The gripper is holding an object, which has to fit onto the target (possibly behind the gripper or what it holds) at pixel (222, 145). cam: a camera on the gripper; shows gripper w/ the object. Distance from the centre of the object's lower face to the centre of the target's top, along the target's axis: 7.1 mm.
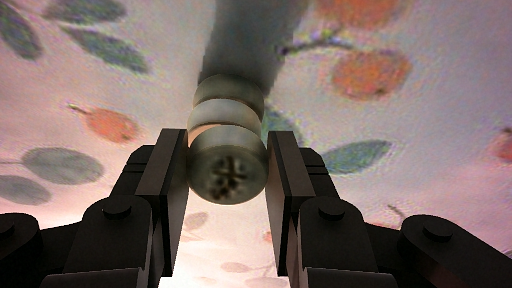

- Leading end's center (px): (227, 155)
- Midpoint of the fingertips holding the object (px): (227, 170)
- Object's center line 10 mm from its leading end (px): (227, 177)
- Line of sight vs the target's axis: 54 degrees
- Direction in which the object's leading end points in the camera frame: [-0.05, -0.60, 0.80]
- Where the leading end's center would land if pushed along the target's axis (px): (229, 136)
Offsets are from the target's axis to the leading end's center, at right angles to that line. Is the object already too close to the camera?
Yes
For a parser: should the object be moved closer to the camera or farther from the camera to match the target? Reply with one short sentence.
It should be moved farther from the camera.
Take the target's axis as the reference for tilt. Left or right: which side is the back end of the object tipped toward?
Right
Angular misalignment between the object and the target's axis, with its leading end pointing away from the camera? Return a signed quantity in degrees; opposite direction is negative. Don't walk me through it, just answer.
17
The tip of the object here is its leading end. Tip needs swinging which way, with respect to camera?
Toward the camera.
